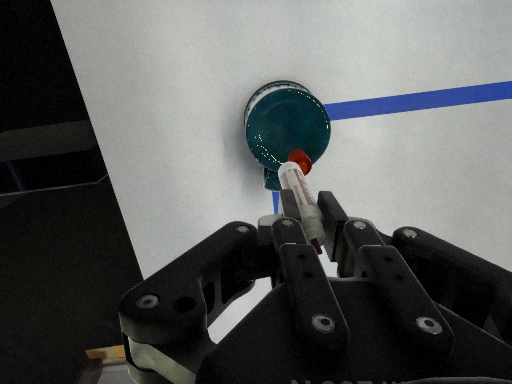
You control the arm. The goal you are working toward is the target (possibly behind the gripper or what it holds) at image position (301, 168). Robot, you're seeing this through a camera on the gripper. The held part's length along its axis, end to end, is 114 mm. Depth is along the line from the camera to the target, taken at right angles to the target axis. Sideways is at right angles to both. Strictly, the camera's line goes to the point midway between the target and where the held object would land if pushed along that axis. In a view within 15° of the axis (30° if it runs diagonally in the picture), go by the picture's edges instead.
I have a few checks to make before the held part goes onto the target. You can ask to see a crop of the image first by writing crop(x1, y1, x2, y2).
crop(240, 120, 340, 220)
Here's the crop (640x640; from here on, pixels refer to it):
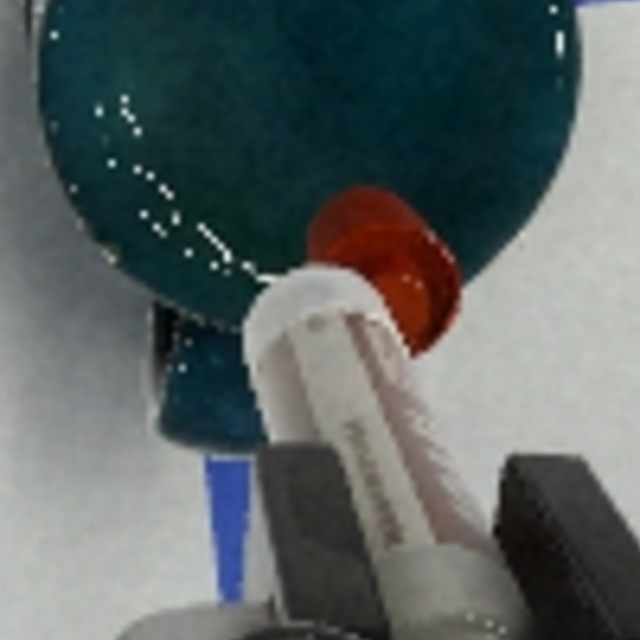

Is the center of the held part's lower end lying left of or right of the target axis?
Left

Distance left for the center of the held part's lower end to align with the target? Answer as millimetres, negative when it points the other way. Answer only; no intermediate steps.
-9.5

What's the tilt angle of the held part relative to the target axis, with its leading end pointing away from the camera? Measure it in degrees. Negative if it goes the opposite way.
1

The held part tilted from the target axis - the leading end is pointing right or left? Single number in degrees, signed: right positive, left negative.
-1
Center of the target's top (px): (393, 309)
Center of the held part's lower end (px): (317, 335)
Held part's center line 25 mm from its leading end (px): (343, 406)
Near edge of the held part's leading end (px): (291, 270)
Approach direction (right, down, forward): [-0.01, -0.39, 0.92]
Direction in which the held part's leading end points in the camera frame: [-0.01, -0.37, 0.93]
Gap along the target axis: 0.3 mm
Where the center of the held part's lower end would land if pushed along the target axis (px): (317, 334)
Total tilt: 1°
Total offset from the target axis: 9.6 mm
